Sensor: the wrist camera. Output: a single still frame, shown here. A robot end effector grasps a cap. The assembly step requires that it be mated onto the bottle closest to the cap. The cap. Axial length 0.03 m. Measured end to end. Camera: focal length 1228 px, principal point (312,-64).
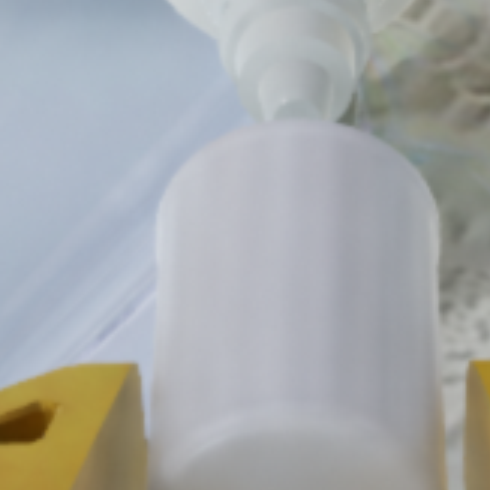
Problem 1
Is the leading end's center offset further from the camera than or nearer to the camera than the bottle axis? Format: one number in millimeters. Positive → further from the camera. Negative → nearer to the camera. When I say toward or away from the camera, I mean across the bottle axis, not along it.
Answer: -2.9

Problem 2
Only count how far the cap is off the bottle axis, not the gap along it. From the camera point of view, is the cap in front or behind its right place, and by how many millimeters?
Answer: In front, 2.9 mm

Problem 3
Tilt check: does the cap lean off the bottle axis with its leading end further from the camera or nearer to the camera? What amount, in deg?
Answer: 0°

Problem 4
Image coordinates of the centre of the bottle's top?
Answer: (296,119)

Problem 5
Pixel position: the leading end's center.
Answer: (297,233)

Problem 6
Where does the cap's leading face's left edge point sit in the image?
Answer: (156,233)

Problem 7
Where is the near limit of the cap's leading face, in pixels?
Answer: (297,114)

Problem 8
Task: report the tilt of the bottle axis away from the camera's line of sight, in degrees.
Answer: 34°

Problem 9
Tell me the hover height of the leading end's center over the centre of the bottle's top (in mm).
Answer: 22.1 mm

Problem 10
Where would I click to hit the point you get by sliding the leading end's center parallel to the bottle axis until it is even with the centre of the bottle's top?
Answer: (297,96)

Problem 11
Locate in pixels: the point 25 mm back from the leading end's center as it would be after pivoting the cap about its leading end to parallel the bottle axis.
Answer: (299,465)

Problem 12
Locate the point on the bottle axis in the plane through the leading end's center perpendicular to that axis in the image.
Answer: (297,259)
